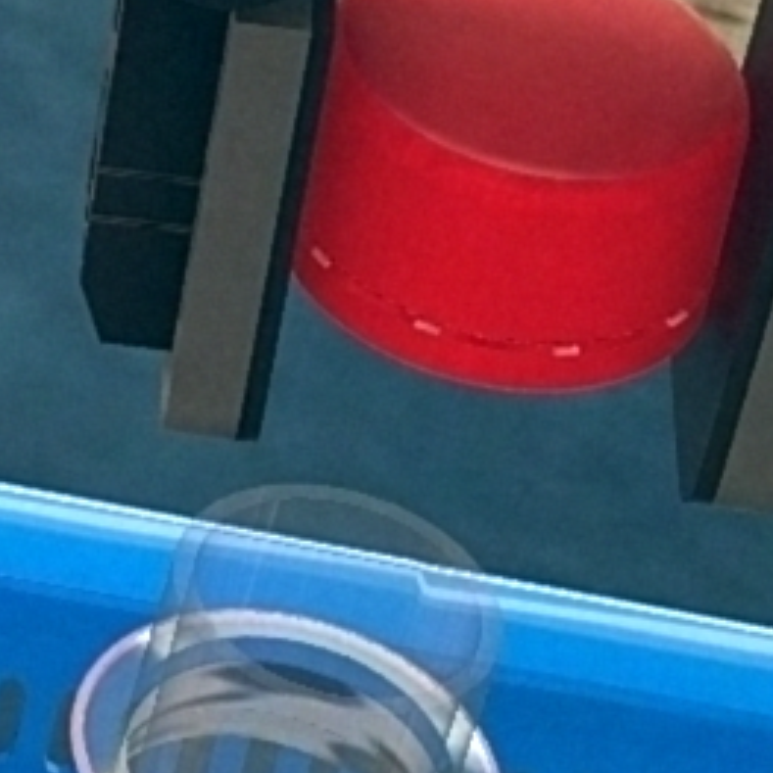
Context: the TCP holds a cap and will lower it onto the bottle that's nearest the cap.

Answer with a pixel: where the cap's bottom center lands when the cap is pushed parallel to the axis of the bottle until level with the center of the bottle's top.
[386, 588]
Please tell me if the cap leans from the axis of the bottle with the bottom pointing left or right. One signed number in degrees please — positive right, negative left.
3
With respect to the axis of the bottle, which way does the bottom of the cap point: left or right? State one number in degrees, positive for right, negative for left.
3
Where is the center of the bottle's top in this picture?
[338, 595]
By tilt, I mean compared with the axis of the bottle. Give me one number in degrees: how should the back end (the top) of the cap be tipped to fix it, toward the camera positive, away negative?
-2°
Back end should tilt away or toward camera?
away
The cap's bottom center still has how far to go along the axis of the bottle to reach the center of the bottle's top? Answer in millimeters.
32 mm
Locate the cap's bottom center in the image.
[492, 249]
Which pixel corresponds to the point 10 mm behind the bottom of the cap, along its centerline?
[520, 136]
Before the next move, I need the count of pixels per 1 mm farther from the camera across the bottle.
8.7
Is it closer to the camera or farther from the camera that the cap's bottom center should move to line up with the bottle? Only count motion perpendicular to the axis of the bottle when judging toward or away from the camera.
Closer
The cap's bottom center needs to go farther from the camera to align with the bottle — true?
No
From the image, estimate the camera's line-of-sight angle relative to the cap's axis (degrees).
53
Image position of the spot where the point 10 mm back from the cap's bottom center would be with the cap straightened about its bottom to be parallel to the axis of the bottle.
[527, 135]
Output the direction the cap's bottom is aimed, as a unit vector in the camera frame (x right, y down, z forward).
[-0.14, 0.79, 0.60]
